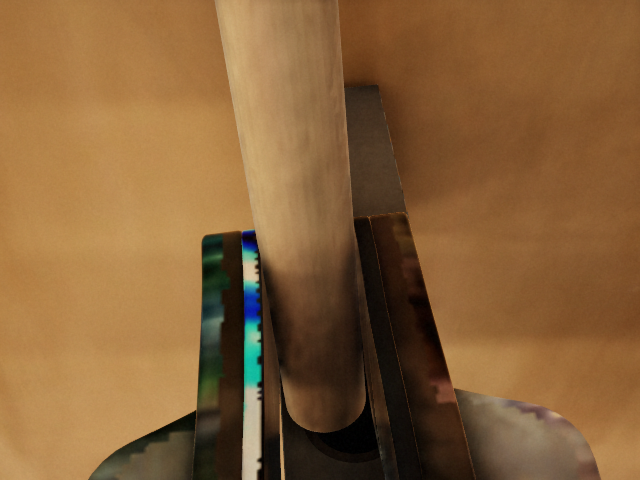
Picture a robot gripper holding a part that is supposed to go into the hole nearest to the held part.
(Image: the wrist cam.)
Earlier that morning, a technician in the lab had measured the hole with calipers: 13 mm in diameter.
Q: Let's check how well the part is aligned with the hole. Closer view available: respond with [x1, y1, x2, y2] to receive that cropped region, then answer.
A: [180, 130, 530, 480]
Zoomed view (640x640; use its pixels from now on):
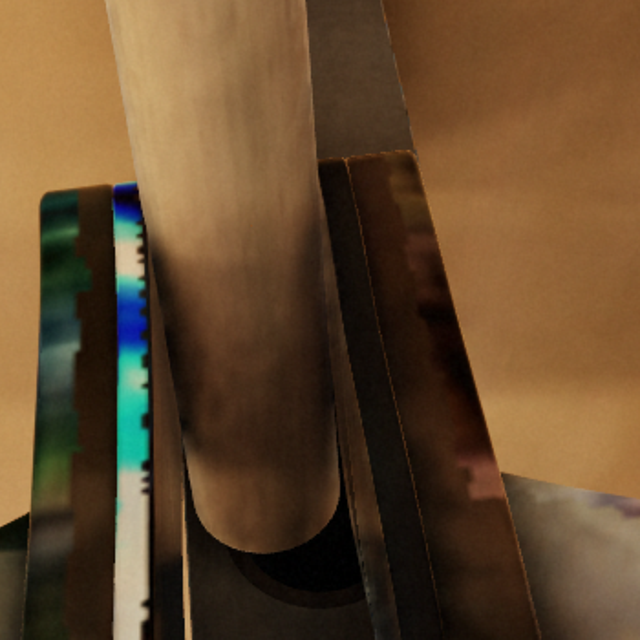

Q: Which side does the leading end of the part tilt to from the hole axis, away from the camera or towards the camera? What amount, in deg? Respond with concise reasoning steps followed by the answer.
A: If it were straight, the part would be seen about 30° from end-on
It's seen about 39° from end-on
Its back end leans 39 - 30 = 9° away from the camera, so its leading end points towards the camera
Answer: towards, 9 degrees

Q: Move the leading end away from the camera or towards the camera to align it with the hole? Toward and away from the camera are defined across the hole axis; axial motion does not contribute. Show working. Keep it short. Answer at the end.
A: Leading end at (267, 497), hole at (320, 515)
Gap along the axis ≈ 0.9 mm
Pushed straight in, it lands at (268, 503)
Its miss has a component of 17.2 px away from the camera
Scale that way ≈ 11.24 px/mm
Offset = 17.2 / 11.24 = 1.5 mm
Answer: towards

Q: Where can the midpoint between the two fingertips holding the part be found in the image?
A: (239, 261)

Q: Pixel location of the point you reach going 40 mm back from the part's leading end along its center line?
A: (215, 75)

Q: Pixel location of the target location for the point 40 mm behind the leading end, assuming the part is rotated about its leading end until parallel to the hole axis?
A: (220, 145)

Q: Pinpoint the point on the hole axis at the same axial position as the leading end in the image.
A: (319, 509)

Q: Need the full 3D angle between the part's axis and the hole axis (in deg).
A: 9 degrees
